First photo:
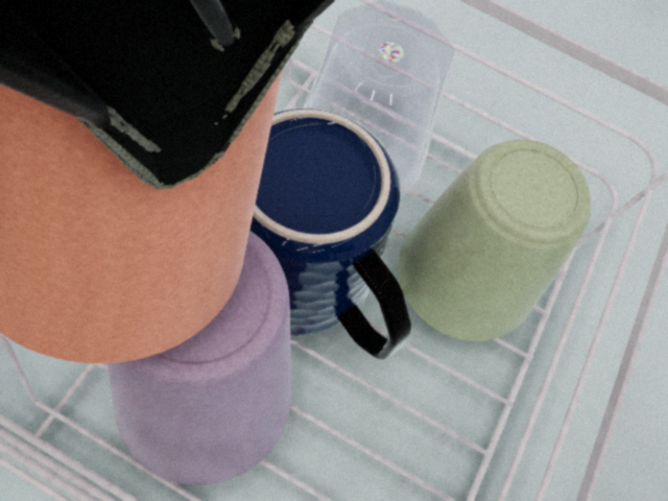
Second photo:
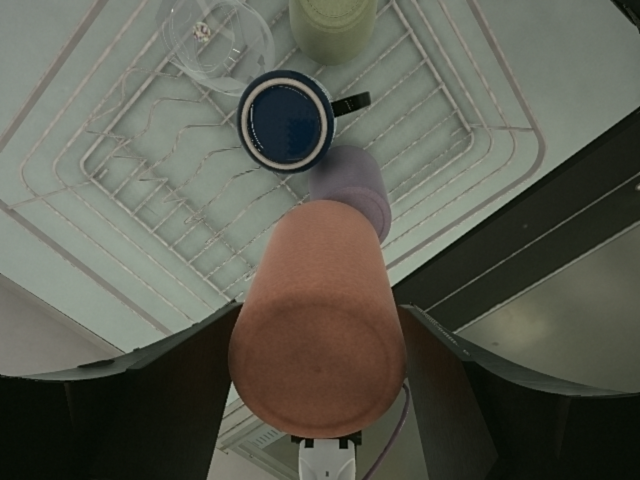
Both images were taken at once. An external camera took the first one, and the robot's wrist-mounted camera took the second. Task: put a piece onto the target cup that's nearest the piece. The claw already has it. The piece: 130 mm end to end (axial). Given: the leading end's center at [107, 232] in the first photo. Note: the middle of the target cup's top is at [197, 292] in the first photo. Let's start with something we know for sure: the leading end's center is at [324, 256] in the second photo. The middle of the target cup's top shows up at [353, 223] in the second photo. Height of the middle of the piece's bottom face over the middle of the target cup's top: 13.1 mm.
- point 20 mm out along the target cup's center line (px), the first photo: [195, 266]
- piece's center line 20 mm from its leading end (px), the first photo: [108, 197]
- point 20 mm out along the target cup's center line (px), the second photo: [355, 233]
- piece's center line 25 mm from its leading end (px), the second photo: [323, 267]
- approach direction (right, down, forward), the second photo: [0.03, -0.42, 0.91]
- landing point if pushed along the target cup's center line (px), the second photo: [324, 248]
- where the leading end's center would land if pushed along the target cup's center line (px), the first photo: [112, 251]

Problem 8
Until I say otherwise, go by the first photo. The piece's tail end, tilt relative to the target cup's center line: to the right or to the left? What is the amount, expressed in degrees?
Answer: 9.3° right

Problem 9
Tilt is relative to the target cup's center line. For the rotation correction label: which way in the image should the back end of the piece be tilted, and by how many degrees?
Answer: Left, 9.3°

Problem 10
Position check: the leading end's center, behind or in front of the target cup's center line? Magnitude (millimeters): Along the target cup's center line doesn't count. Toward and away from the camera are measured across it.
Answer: 20.6 mm behind

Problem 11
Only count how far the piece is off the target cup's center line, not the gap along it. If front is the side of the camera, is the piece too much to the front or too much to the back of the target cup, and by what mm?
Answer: Too much to the back, 20.6 mm.

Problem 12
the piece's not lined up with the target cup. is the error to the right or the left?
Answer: to the left

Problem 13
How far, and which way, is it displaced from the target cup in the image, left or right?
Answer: 23.8 mm left

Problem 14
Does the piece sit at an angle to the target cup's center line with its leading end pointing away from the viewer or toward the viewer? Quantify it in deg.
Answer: 1.4° toward
